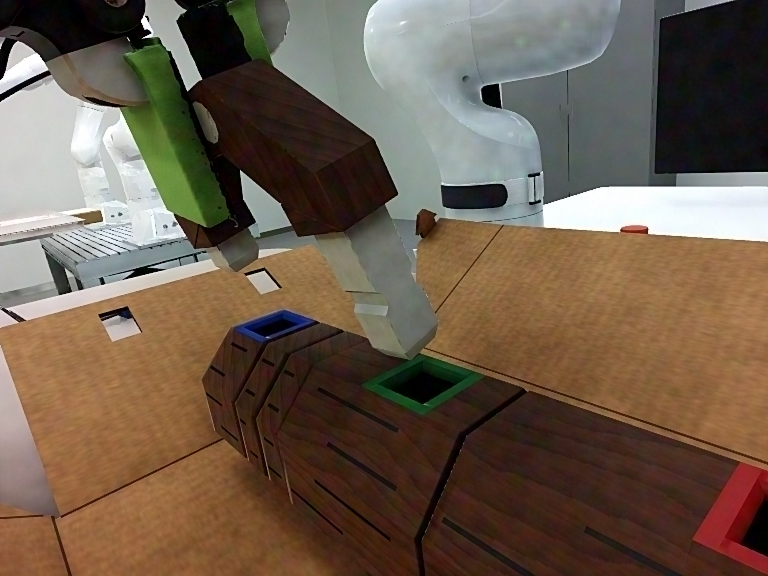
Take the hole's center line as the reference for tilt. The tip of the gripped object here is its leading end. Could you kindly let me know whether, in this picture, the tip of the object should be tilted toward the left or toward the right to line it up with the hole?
The tip should be tilted toward the left.

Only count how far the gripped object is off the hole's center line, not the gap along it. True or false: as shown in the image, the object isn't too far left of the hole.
False

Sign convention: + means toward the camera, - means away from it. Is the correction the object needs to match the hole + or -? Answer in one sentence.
The correction is +.

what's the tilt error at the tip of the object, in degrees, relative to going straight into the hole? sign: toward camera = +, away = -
-5°

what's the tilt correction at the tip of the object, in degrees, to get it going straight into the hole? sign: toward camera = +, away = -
+5°
